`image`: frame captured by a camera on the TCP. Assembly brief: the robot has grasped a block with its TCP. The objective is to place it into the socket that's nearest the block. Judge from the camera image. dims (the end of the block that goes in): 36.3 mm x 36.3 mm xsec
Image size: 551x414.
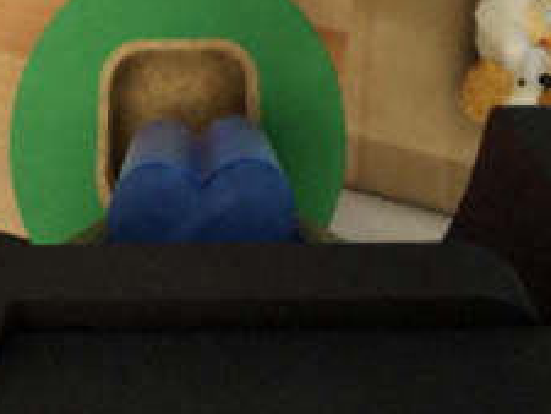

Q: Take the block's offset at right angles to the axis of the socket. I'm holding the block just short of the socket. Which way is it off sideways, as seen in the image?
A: Right.
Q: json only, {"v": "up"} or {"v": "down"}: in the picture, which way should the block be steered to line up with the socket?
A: {"v": "up"}
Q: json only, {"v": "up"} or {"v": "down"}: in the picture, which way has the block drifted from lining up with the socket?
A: {"v": "down"}
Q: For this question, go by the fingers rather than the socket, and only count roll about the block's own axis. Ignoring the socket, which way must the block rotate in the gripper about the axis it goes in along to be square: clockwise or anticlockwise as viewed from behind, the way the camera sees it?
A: clockwise
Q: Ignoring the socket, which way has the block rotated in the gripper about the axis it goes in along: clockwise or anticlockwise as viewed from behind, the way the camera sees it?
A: anticlockwise
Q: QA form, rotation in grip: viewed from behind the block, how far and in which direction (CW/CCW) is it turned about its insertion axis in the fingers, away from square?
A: 1.5° CCW
